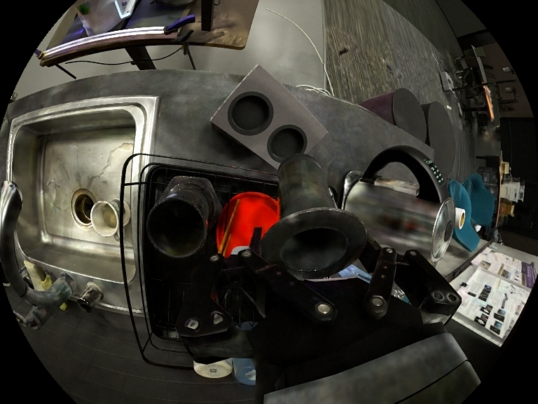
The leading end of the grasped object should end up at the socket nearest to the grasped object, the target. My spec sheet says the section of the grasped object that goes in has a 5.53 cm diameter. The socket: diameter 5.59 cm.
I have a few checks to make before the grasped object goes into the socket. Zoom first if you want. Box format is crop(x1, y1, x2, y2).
crop(220, 120, 410, 310)
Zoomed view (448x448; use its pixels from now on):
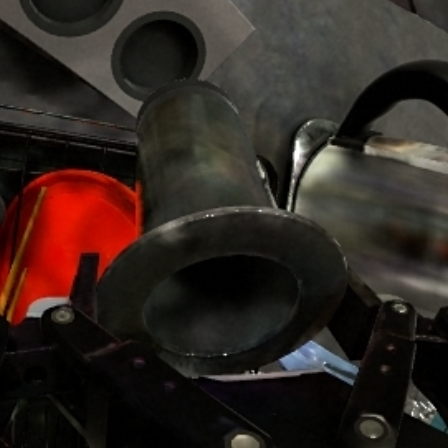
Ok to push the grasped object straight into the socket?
No. Swing the grasped object's back end 13.0° to the right, pivoting on its leading end. Shift the grasped object 9.1 mm to the right and 6.9 mm toward the top of the picture. Then slide it straight in.
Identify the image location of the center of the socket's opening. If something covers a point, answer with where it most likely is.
(159, 58)
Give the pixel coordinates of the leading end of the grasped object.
(187, 126)
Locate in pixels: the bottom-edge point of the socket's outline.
(158, 95)
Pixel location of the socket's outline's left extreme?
(119, 60)
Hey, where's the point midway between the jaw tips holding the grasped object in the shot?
(207, 263)
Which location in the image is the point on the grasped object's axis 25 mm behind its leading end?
(192, 150)
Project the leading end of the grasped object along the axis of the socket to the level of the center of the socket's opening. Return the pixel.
(146, 68)
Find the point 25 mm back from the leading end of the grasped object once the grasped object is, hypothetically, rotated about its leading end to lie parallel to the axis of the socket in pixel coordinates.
(204, 150)
